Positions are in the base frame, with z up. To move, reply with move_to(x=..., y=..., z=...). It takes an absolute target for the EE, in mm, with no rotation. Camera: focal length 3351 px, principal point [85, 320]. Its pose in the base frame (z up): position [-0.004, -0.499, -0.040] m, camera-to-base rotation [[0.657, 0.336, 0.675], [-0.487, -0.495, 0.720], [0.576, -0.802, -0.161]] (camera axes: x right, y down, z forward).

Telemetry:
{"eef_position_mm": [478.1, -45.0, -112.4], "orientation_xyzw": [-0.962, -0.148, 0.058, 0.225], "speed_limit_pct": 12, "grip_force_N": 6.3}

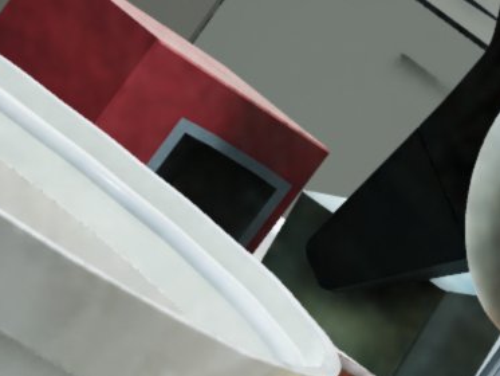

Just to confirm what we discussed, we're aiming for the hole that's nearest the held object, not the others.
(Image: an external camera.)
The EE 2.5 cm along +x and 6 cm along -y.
move_to(x=503.1, y=-105.0, z=-112.4)
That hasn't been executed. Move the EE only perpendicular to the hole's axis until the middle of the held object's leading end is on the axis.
move_to(x=482.5, y=-44.0, z=-122.6)
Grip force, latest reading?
6.3 N
